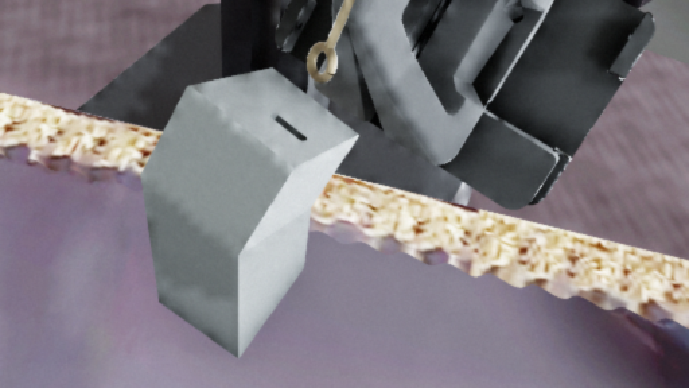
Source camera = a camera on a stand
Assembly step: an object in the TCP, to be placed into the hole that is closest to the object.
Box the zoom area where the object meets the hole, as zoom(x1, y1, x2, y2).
zoom(220, 0, 450, 230)
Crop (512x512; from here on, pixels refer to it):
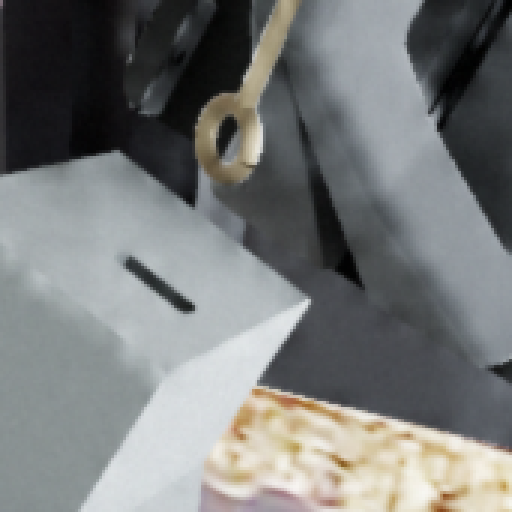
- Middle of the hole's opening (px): (153, 282)
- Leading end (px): (209, 176)
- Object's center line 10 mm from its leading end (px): (254, 83)
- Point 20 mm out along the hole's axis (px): (257, 113)
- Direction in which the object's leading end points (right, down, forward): [-0.42, 0.76, 0.50]
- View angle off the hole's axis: 67°
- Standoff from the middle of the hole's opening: 13.8 mm
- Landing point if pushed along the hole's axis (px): (138, 293)

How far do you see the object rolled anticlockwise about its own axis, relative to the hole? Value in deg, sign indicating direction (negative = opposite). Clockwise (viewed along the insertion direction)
-25

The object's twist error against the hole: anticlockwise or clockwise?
The twist error is clockwise.

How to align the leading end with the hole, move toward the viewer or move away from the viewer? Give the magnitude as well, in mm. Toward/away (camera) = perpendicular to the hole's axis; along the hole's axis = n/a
4.4 mm away

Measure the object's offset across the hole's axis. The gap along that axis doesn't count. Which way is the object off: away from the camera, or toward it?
toward

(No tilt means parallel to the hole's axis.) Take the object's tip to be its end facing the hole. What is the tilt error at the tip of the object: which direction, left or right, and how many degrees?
Right, 6°

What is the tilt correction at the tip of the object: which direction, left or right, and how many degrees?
Left, 6°

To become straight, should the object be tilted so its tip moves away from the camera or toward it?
It should be tilted so its tip moves toward the camera.

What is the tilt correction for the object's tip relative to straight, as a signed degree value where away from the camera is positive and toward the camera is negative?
-5°
